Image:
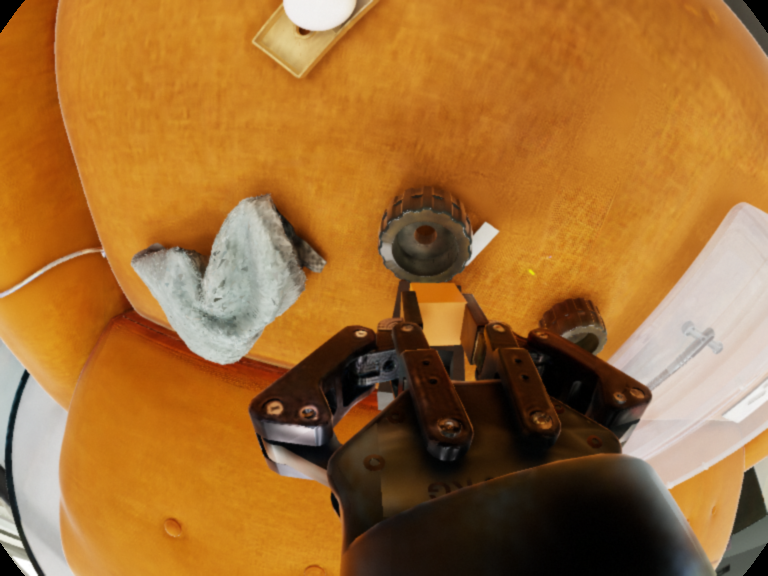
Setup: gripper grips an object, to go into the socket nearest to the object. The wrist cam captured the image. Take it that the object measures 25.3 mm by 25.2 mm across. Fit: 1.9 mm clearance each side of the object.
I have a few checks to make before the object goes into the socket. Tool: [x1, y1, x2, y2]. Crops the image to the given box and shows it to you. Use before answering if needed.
[360, 240, 530, 410]
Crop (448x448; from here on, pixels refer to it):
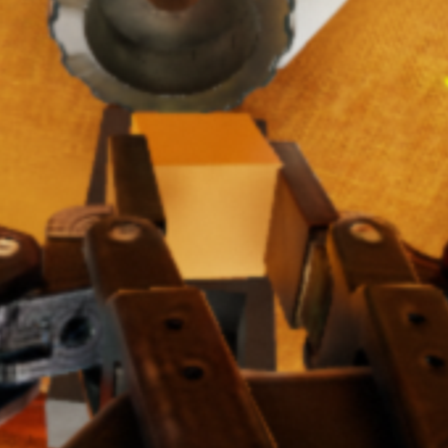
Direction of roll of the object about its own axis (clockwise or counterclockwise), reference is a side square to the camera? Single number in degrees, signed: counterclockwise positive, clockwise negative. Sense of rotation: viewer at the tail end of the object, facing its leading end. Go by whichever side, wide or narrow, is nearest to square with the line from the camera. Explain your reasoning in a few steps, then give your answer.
Across its leading end, its midline runs from (132, 247) to (248, 244)
Square to the camera, that would run from (132, 239) to (251, 253)
So it's rolled about 15° counterclockwise
Answer: 15
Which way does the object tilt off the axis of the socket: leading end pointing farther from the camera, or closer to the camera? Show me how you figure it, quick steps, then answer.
Leading end at (191, 246)
20 mm back along its center line: (201, 160)
If it were straight, that would be at (200, 175)
The difference has a component of 17.2 px farther from the camera
At about 3.29 px/mm, that's 17.2 / 3.29 = 5.2 mm
Its tail end leans asin(5.2 / 20) = 15° that way, so its leading end points closer to the camera
Answer: closer
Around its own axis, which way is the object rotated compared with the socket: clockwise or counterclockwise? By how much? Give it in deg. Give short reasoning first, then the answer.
Across its leading end, its midline runs from (132, 247) to (248, 244)
Matched to the socket, that would run from (132, 241) to (250, 251)
So it's rolled about 13° counterclockwise
Answer: counterclockwise, 13°
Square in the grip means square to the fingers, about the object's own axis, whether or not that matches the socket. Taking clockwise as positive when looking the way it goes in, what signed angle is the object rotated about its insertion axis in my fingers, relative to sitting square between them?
-4°
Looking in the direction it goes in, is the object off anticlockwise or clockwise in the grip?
anticlockwise
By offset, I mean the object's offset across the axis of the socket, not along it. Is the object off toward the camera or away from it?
away
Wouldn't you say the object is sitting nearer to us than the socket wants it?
No
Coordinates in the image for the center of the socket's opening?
(182, 336)
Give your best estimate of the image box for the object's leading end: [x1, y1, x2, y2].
[124, 216, 265, 281]
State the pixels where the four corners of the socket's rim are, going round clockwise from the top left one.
(124, 282), (246, 293), (245, 394), (110, 382)
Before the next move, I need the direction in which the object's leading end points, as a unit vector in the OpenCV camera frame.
[-0.03, 0.92, 0.39]
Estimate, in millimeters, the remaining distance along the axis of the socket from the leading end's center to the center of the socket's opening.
23.1 mm
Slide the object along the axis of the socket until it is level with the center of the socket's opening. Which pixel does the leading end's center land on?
(182, 315)
